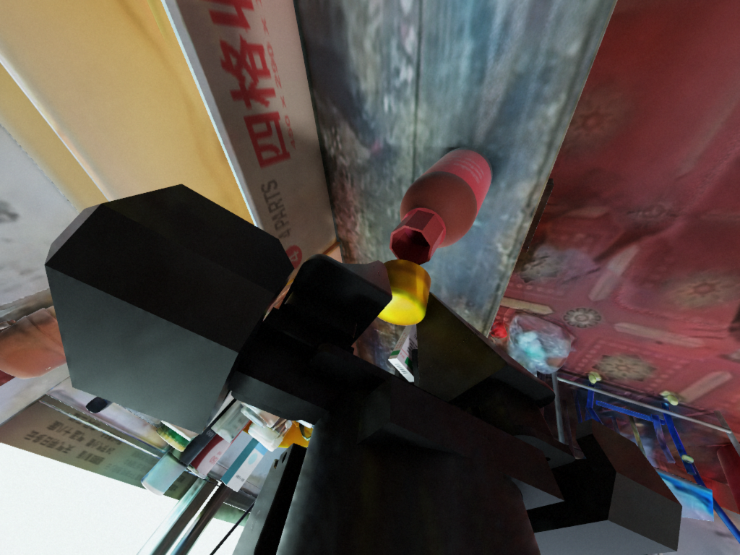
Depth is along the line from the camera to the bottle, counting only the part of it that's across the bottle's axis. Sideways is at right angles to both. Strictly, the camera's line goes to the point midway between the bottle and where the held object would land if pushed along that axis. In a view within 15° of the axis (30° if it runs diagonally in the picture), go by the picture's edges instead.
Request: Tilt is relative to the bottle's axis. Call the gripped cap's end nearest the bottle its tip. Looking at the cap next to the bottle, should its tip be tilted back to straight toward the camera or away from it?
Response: Its tip should be tilted back away from the camera.
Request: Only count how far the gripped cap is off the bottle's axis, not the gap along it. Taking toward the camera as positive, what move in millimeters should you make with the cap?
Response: 16.2 mm
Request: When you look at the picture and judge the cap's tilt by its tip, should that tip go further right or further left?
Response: The tip should go further right.
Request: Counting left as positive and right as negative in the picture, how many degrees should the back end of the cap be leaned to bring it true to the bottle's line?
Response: 13.7°
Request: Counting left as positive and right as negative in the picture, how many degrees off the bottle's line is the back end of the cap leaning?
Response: -13.7°
